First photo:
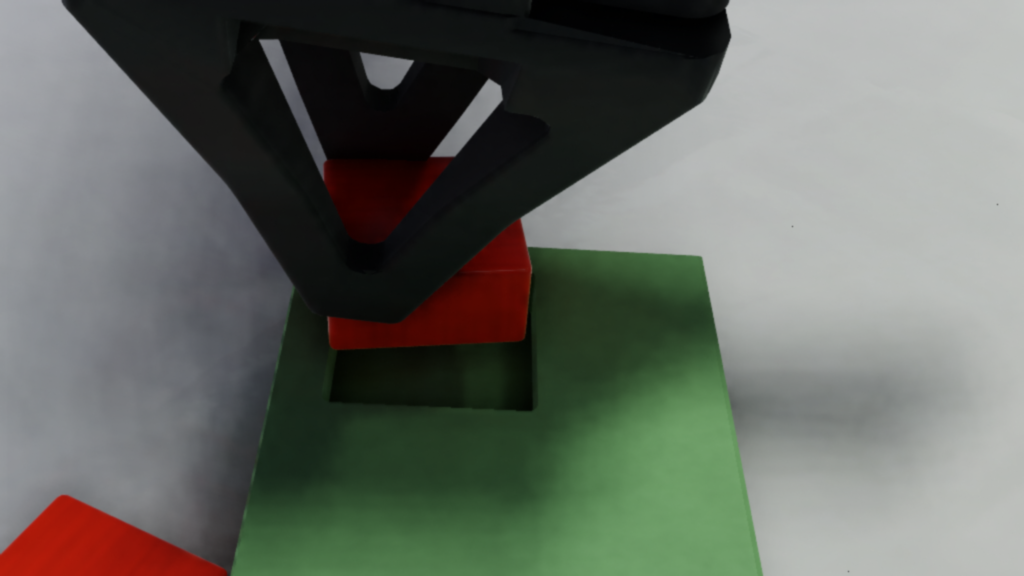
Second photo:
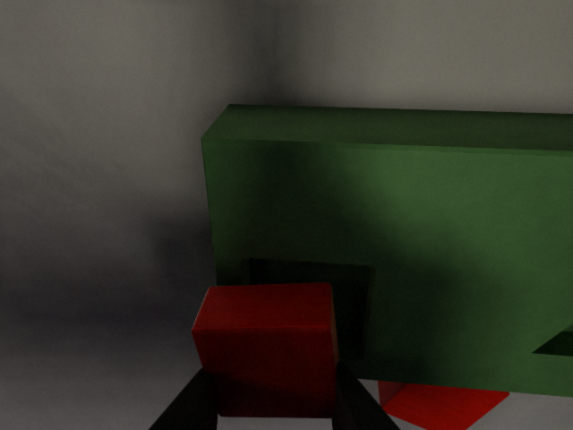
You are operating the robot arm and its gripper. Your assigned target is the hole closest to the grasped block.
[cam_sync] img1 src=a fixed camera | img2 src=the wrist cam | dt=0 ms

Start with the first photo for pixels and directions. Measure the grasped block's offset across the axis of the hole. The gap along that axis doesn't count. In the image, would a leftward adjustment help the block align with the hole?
No
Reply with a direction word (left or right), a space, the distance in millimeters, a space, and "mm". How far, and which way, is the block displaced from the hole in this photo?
left 2 mm
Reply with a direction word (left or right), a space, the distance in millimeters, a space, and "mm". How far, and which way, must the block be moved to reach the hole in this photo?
right 2 mm
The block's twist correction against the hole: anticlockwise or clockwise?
The twist correction is clockwise.
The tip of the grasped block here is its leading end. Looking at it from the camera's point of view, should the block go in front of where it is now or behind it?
front
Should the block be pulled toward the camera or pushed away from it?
pulled
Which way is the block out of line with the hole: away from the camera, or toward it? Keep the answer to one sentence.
It is out of line away from the camera.
